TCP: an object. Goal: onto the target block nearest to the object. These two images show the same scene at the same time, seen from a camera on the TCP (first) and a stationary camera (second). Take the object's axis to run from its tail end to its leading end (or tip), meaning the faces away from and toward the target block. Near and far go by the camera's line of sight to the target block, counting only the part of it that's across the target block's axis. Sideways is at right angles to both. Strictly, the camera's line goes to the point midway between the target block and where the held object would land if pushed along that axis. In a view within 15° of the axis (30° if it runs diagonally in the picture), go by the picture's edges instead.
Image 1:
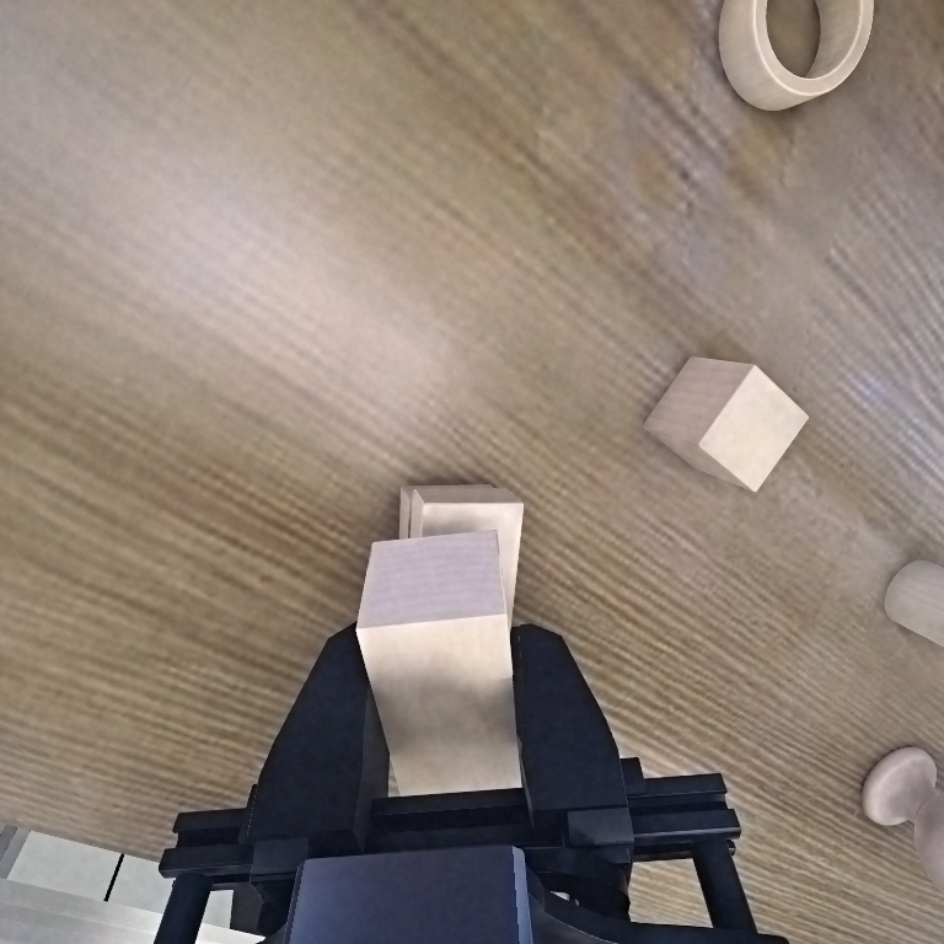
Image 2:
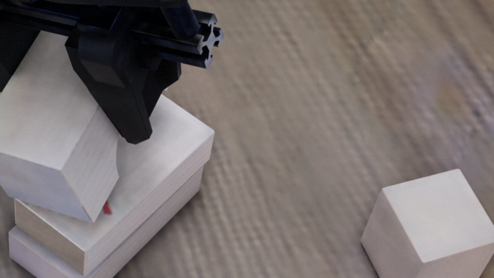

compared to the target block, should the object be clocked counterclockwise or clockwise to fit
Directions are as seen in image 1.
clockwise
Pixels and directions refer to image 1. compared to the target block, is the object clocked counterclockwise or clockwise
counterclockwise
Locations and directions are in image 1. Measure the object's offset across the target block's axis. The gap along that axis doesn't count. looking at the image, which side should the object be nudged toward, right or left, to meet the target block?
right
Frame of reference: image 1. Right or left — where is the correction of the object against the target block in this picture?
Right
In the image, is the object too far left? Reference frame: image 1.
Yes
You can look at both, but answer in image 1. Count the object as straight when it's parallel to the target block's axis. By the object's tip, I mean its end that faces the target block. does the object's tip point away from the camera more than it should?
no
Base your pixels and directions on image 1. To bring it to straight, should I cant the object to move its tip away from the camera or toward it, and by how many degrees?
Tip away from the camera, 8°
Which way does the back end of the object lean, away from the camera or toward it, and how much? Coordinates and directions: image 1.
Away from the camera, 8 degrees.
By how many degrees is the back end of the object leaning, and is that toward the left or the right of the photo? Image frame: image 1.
19°, toward the left.
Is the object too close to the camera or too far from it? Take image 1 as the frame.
Too close
